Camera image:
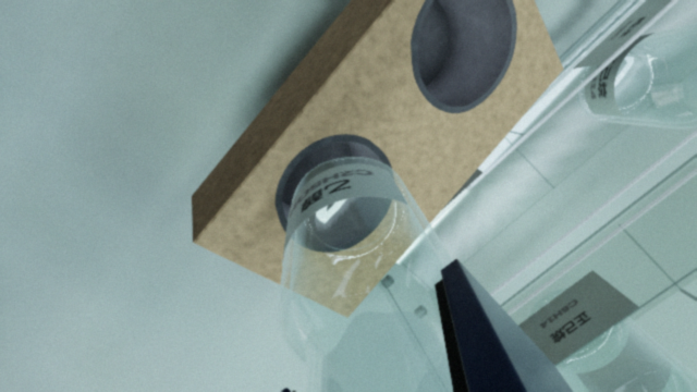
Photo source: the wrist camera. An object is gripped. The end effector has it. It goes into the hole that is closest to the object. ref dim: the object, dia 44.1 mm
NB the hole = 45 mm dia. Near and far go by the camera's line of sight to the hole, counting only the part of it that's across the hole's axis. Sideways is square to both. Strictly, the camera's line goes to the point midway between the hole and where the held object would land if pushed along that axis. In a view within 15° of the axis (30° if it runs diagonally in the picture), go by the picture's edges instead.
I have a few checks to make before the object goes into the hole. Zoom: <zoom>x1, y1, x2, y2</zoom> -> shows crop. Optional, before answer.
<zoom>170, 22, 540, 392</zoom>
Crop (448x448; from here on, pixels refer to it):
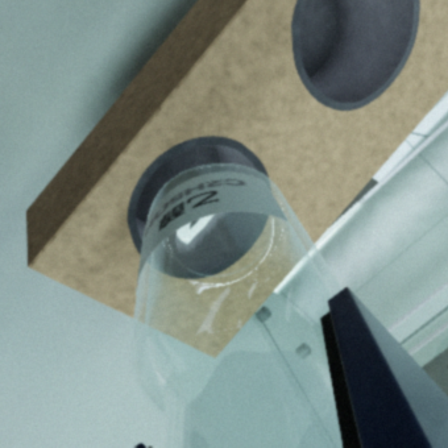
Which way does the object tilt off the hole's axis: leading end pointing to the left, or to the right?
Right
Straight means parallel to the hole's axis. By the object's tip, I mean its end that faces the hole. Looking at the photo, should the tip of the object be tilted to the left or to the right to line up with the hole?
To the left.
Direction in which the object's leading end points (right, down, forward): [-0.10, -0.43, 0.90]
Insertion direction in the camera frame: [-0.39, -0.39, 0.83]
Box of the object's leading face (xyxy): [146, 161, 287, 287]
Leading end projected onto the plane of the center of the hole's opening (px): (205, 214)
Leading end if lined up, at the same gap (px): (217, 226)
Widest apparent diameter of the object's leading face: 141 px
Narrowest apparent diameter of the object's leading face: 124 px
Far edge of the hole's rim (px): (241, 251)
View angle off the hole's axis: 33°
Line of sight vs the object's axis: 28°
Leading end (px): (218, 228)
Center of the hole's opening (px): (204, 212)
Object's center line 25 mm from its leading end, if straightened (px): (257, 270)
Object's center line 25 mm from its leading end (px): (228, 274)
